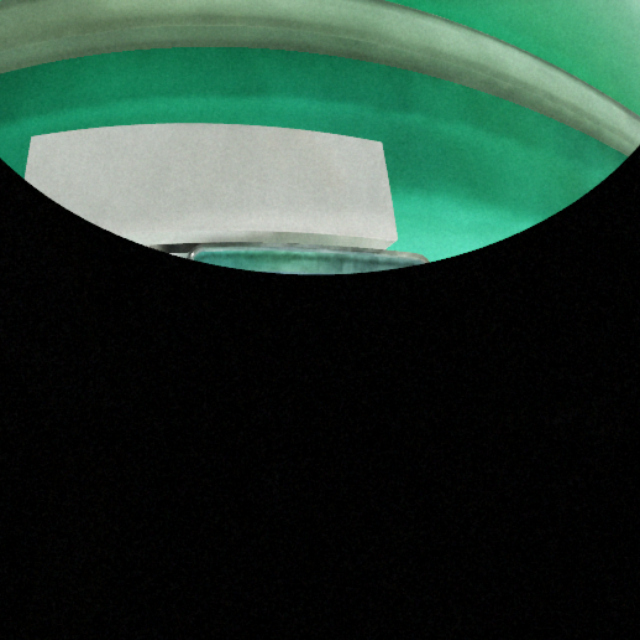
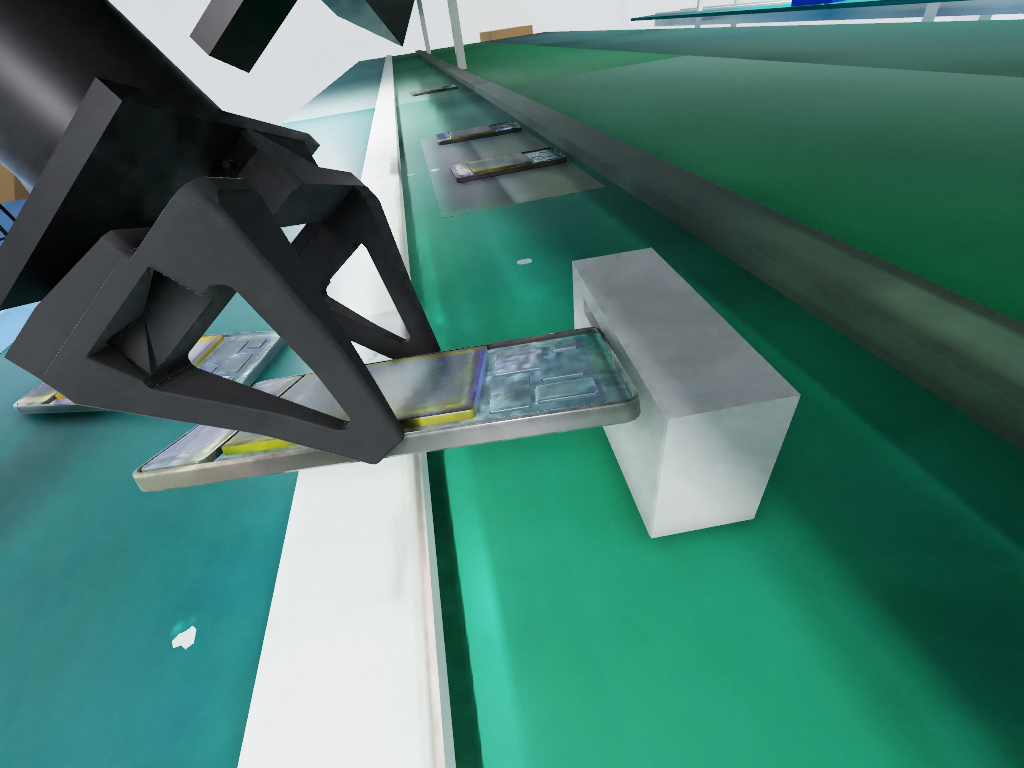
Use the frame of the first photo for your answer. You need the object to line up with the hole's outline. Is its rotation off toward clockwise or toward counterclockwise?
It's off toward counterclockwise.
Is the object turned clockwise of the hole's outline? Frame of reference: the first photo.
No.
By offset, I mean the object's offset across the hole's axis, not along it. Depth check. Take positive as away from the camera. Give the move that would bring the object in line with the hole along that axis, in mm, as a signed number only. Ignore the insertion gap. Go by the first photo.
+6
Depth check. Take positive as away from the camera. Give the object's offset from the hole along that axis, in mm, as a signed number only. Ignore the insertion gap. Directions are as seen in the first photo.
-6
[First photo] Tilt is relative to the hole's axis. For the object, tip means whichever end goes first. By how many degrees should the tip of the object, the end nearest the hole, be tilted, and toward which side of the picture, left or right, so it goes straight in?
6° to the left
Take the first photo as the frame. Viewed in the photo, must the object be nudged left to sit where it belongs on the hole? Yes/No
Yes
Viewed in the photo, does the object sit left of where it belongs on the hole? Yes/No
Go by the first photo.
No
